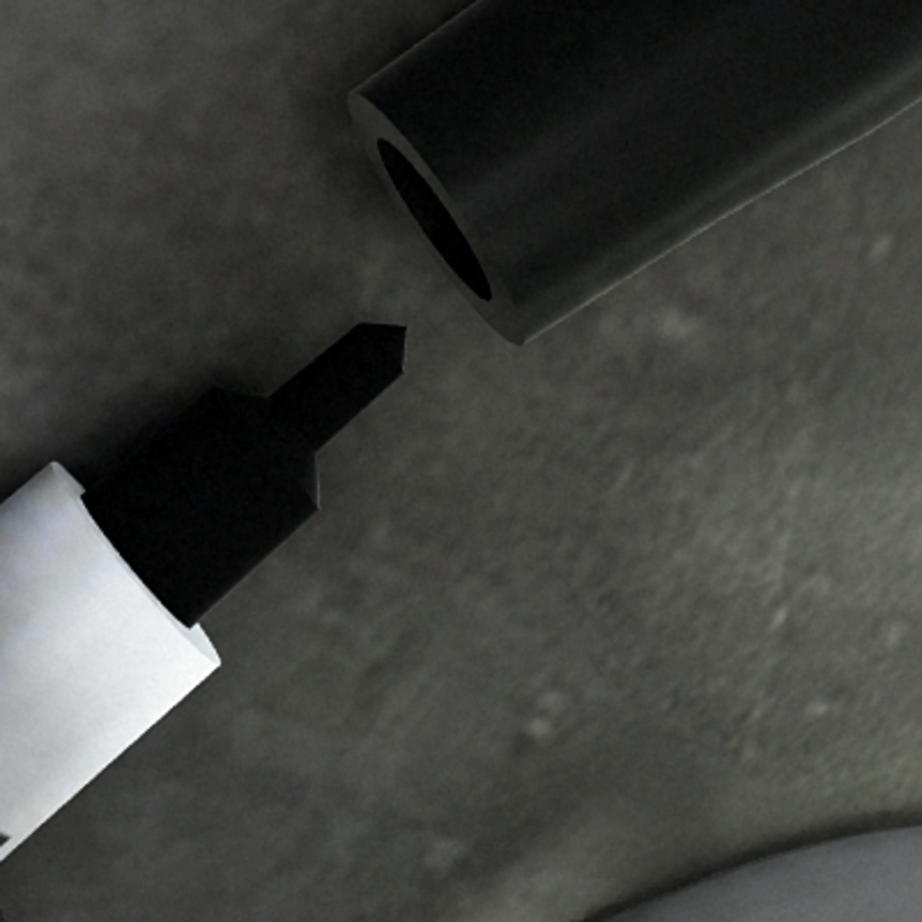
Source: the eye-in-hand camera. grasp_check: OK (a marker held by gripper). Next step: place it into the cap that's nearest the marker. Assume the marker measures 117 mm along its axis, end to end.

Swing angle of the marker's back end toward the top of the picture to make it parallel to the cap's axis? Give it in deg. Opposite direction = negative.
+6

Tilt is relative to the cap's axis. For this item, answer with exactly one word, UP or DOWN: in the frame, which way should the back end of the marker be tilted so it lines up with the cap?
UP

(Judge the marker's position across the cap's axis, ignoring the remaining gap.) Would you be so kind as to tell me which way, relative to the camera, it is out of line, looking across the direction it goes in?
Away from the camera

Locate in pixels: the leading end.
(406, 326)

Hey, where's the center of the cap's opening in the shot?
(433, 219)

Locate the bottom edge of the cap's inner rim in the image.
(489, 301)

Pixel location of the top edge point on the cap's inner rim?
(377, 138)

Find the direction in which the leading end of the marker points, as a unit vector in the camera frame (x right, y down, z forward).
[0.76, -0.64, 0.12]

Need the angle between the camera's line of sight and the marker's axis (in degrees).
82°

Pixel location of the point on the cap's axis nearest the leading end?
(381, 254)
